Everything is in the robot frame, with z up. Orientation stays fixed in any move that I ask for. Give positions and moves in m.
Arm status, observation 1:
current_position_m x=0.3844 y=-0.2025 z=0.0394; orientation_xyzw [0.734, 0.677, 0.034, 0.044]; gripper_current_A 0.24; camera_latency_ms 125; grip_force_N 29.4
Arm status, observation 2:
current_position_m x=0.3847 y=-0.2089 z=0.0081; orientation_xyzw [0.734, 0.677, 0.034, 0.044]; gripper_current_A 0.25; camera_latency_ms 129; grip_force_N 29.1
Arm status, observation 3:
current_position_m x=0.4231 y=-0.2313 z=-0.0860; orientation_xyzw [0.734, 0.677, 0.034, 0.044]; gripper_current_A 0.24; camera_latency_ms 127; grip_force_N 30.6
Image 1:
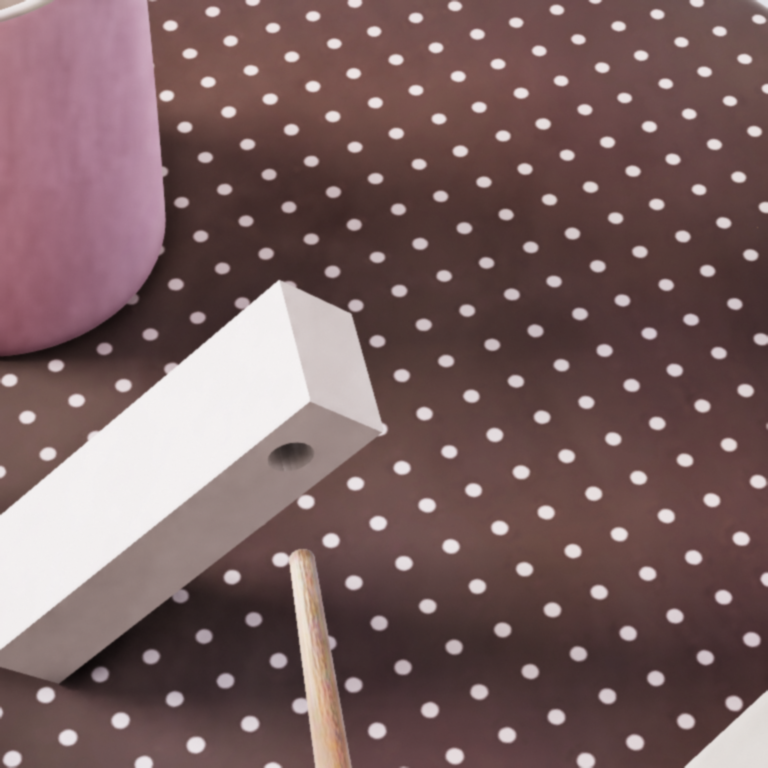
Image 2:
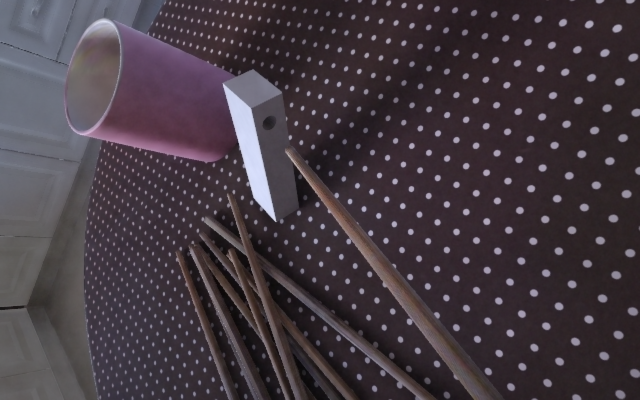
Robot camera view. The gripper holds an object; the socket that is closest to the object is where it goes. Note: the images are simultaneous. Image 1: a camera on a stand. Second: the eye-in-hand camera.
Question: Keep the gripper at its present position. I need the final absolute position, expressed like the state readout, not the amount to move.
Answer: x=0.4231 y=-0.2313 z=-0.0860
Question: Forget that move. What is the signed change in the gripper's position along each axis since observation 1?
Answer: x=0.0387 y=-0.0288 z=-0.1254
